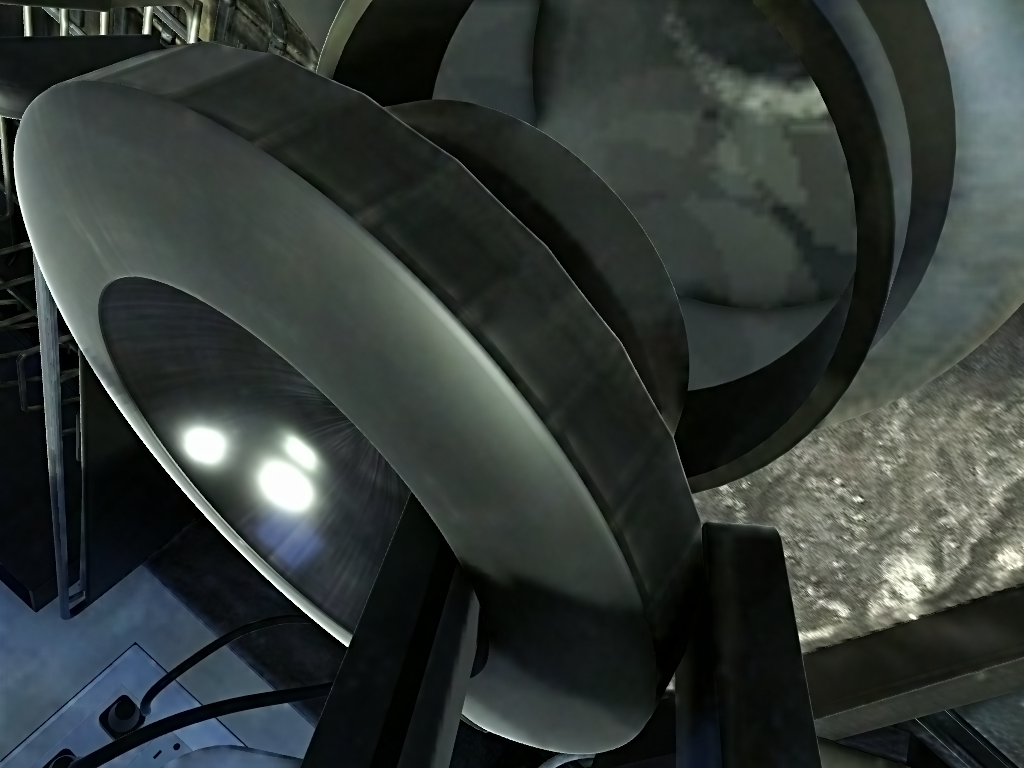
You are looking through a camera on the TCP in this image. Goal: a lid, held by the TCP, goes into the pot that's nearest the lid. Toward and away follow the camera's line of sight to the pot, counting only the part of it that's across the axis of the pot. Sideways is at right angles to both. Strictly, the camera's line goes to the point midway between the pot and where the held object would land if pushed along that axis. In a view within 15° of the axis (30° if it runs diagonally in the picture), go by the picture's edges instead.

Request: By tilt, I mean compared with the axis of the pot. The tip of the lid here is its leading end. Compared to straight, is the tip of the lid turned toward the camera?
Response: Yes
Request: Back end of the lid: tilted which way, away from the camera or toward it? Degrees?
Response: Away from the camera, 9°
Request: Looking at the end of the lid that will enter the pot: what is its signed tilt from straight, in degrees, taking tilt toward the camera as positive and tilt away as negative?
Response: 9°
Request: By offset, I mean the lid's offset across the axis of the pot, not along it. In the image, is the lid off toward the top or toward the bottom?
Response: Bottom
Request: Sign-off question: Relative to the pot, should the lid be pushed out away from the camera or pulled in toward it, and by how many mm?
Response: In toward the camera, 4.0 mm
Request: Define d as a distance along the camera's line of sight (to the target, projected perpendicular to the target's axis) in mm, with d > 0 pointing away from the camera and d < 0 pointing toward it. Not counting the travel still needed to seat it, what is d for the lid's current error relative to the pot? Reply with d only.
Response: 4.0
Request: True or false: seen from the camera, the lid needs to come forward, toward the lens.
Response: True
